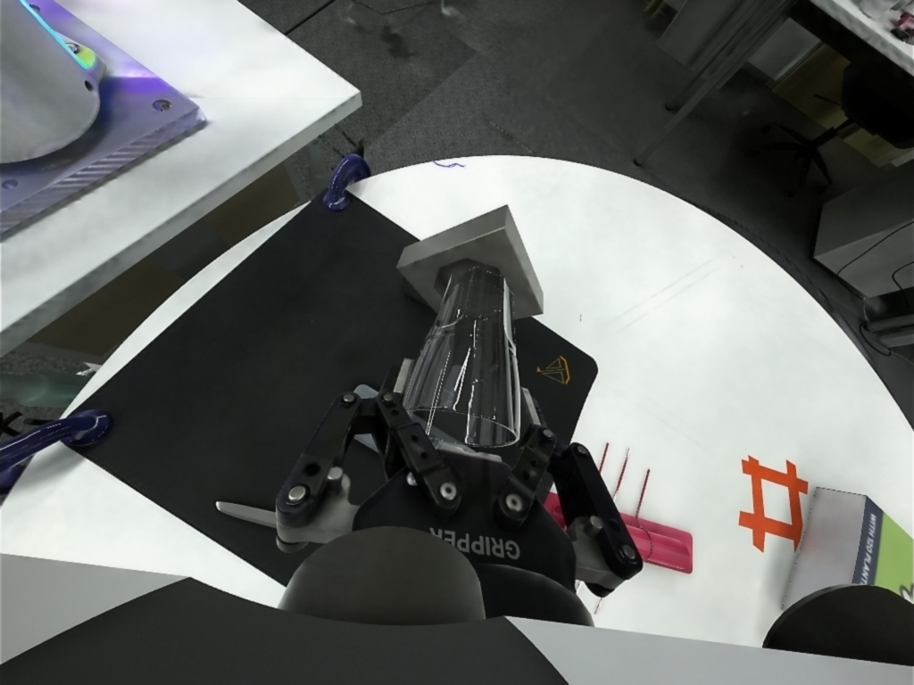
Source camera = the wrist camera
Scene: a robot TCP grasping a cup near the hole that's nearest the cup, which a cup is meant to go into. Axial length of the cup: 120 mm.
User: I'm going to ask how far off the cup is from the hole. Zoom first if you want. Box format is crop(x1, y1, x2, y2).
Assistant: crop(370, 200, 670, 500)
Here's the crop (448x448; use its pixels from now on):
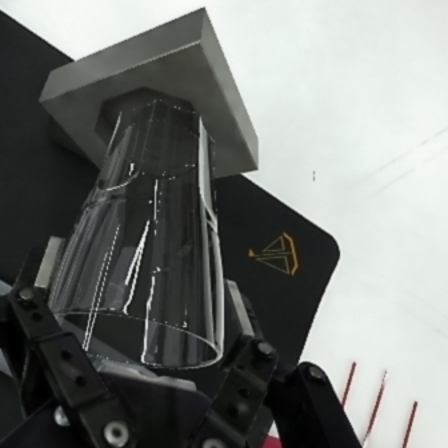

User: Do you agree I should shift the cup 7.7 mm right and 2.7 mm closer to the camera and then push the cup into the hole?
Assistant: No. That move goes the wrong way. Shift the cup 7.7 mm left and 2.7 mm closer to the camera. Then push it straight in.

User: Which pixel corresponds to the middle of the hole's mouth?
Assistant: (149,132)

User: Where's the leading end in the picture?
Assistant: (161,138)

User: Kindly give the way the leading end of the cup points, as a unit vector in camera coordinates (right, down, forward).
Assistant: [0.17, -0.83, 0.53]

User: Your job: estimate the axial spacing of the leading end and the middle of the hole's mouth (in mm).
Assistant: 0.6

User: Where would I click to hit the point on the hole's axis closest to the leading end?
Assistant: (149,133)

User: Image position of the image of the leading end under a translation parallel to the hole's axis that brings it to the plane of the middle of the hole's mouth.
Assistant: (161,137)

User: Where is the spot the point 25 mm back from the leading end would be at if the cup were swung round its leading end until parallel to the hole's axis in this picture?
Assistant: (156,171)

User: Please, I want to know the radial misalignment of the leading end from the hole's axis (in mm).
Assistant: 8.2
